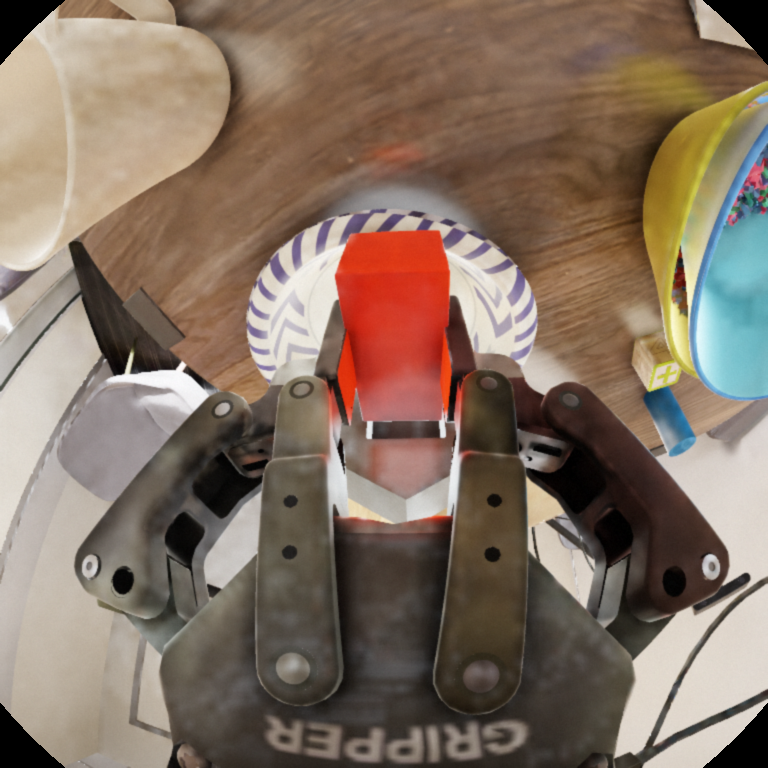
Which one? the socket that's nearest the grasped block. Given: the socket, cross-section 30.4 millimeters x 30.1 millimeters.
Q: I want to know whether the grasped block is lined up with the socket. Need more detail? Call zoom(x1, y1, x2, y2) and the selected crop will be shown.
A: zoom(300, 180, 620, 500)
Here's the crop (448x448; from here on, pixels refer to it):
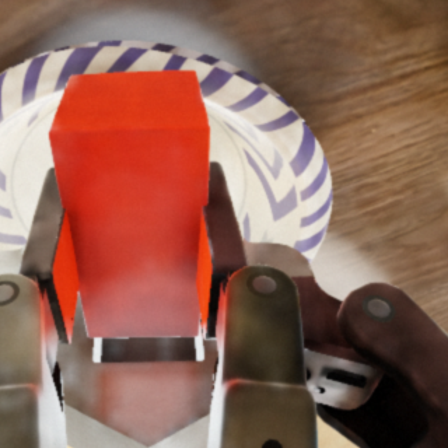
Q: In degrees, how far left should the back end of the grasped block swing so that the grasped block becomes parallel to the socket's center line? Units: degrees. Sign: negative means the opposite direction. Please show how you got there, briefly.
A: Leading end at (143, 297)
50 mm back along its center line: (132, 138)
If it were straight, that would be at (135, 140)
The difference has a component of 2.6 px left
At about 4.71 px/mm, that's 2.6 / 4.71 = 0.6 mm
Its back end leans asin(0.6 / 50) = 1° that way, so its leading end points right
Answer: -1
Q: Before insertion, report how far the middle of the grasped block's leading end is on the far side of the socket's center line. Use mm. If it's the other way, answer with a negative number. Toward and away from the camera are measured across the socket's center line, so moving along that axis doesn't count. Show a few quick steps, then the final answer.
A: Leading end at (143, 297), socket at (147, 318)
Gap along the axis ≈ 6.0 mm
Pushed straight in, it lands at (143, 311)
Its miss has a component of 7.0 px farther from the camera
Scale that way ≈ 2.68 px/mm
Offset = 7.0 / 2.68 = 2.6 mm
Answer: 2.6
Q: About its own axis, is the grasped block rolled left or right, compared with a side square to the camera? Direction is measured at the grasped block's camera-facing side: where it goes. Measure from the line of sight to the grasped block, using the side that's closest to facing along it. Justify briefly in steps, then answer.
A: Across its leading end, its midline runs from (91, 298) to (196, 297)
Square to the camera, that would run from (90, 300) to (195, 294)
So it's rolled about 4° left
Answer: Left
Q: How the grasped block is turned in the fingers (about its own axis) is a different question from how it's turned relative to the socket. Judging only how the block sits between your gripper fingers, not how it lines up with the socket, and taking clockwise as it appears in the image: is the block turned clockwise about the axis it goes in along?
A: Yes
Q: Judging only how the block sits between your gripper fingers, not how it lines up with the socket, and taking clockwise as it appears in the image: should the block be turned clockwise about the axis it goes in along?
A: No
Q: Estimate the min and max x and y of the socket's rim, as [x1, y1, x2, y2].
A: [91, 279, 204, 362]
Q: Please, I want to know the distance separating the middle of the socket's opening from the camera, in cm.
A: 13.8 cm
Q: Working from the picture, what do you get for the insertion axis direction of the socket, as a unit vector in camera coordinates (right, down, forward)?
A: [0.07, 0.68, 0.73]
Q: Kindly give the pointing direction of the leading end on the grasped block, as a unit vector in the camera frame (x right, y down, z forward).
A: [0.08, 0.70, 0.71]
